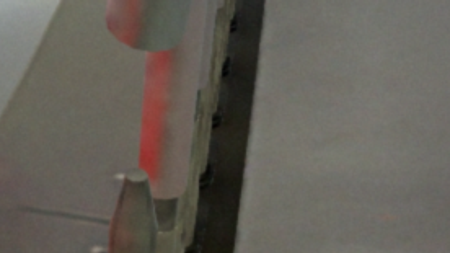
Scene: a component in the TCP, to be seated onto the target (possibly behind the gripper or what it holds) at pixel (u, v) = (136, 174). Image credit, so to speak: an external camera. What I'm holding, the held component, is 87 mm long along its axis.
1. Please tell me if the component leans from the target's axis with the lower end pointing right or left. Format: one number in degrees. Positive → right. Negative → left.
-6

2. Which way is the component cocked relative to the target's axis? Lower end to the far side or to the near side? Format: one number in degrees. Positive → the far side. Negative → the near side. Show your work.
If it were straight, the component would be seen about 63° from end-on
It's seen about 52° from end-on
Its back end leans 63 - 52 = 11° to the near side, so its lower end points to the far side
Answer: +11

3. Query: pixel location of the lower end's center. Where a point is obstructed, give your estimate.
[145, 24]

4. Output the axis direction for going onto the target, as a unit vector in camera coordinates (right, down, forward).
[-0.12, 0.71, 0.69]

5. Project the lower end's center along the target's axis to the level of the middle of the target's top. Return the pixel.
[136, 174]

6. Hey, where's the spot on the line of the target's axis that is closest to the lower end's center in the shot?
[145, 24]

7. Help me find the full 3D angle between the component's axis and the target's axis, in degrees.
12
